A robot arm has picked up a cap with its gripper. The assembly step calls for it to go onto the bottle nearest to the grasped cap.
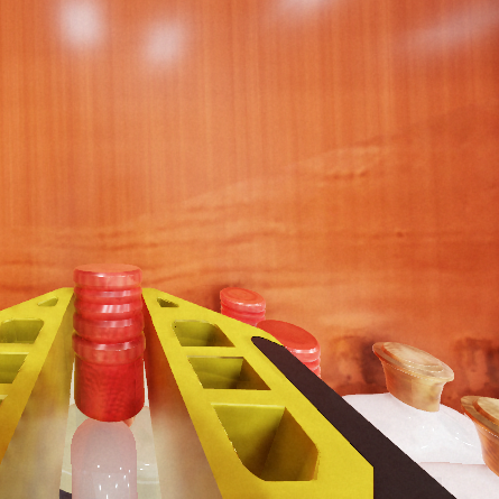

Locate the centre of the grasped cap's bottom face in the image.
(109, 397)
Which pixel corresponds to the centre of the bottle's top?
(103, 444)
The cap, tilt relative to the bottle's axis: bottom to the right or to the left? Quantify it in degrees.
left, 1°
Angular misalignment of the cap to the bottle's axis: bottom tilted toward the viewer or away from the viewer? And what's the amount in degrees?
toward, 12°
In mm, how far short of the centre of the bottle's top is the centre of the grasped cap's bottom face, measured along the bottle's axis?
10.9 mm
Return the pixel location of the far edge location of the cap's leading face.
(108, 377)
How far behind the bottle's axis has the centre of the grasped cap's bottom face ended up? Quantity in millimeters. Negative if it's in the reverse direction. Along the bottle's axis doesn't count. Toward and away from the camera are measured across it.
2.6
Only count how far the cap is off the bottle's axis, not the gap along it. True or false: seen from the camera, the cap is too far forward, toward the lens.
False
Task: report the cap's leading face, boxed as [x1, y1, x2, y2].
[74, 377, 145, 424]
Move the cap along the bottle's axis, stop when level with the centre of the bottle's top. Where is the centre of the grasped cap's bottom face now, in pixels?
(110, 435)
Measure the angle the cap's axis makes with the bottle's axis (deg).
12°
